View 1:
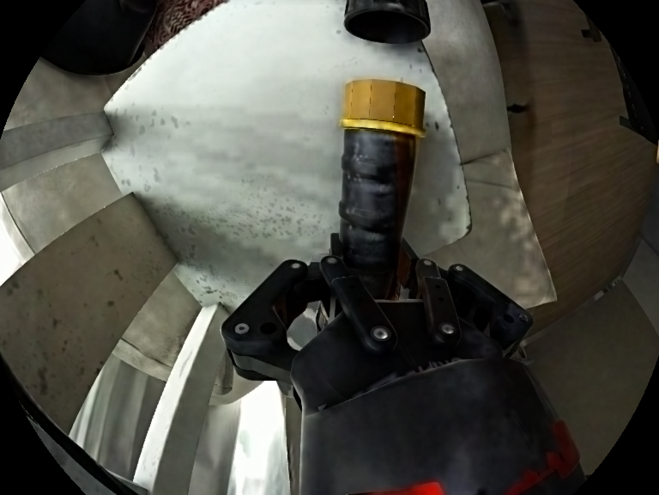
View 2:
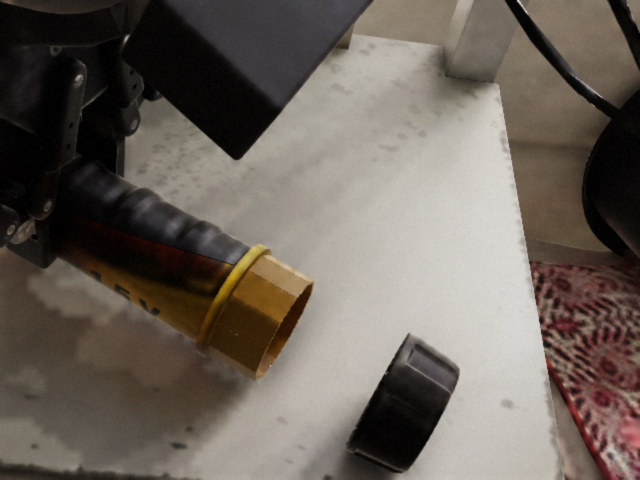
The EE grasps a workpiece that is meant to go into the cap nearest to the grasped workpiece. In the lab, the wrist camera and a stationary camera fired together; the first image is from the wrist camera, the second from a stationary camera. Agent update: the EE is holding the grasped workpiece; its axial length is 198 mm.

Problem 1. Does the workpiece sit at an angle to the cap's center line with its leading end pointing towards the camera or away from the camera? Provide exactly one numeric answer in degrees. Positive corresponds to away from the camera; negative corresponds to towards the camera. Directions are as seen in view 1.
-1
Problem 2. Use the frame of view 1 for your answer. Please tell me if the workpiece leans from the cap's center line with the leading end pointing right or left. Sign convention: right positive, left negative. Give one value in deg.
+1
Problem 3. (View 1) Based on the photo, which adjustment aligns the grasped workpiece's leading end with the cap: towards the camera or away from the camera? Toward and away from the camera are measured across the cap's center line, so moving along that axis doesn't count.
away
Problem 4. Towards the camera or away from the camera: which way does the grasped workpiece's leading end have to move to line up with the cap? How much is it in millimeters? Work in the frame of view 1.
3 mm away
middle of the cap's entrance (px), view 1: [387, 28]
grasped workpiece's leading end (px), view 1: [385, 88]
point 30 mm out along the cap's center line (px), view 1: [385, 70]
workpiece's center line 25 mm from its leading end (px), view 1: [382, 129]
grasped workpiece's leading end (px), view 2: [285, 330]
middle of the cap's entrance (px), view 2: [376, 389]
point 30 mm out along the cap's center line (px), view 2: [310, 351]
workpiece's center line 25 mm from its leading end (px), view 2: [232, 299]
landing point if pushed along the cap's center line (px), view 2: [379, 384]
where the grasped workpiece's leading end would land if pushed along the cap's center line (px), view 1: [387, 26]
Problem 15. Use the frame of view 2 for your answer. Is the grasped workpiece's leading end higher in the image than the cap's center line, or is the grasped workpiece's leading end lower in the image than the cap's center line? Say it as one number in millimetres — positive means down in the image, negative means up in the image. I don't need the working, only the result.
-2
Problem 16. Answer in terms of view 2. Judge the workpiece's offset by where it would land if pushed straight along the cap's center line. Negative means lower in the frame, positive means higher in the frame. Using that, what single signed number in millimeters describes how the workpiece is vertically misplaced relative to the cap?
+2 mm
